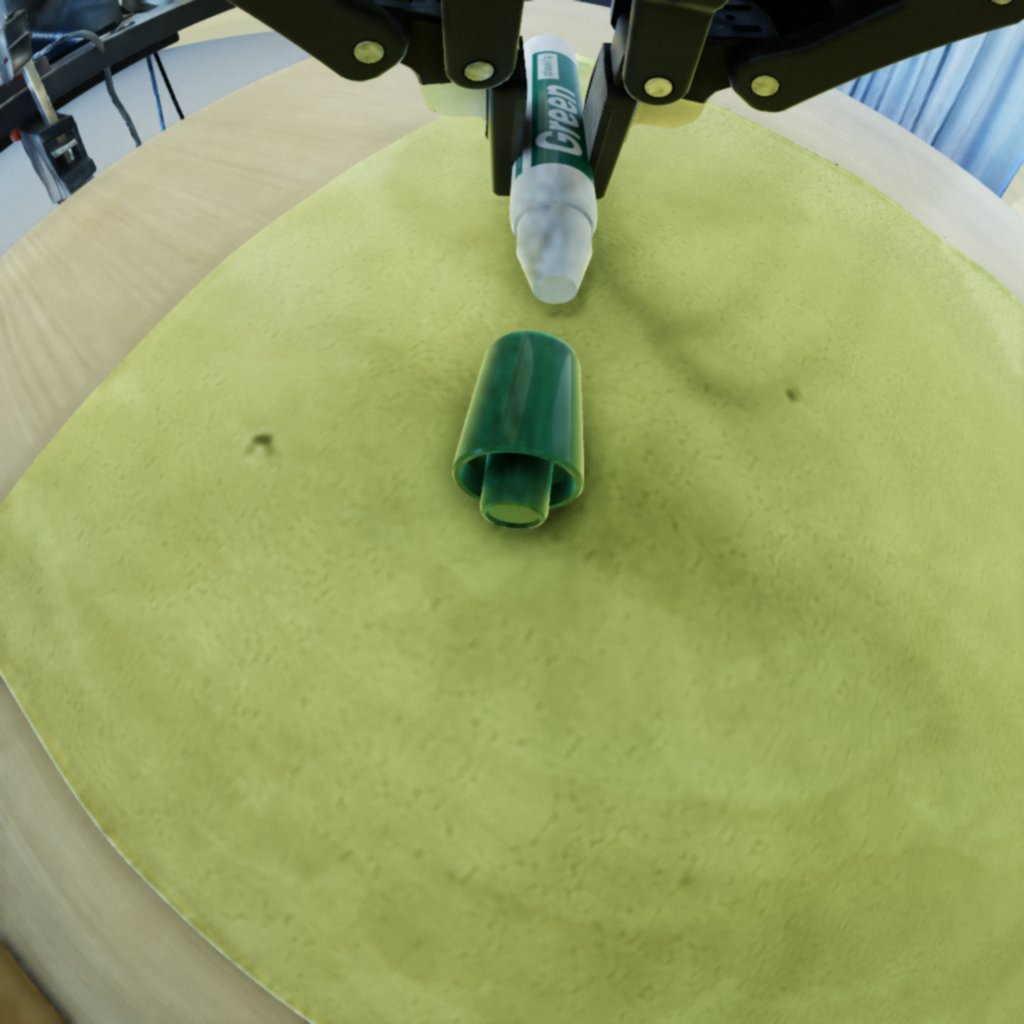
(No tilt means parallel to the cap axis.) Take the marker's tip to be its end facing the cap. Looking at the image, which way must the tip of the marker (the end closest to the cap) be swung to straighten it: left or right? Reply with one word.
left
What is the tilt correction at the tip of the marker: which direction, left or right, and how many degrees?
Left, 5°
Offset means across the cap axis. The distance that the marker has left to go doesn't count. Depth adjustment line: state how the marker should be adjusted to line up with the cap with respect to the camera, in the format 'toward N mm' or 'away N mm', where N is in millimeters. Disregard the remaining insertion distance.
away 3.7 mm
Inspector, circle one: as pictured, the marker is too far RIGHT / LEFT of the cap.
Right
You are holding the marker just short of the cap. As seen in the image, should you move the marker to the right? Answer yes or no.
No
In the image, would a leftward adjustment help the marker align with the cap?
Yes
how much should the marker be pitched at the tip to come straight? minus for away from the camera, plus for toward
+8°
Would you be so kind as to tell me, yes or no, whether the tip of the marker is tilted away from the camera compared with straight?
Yes
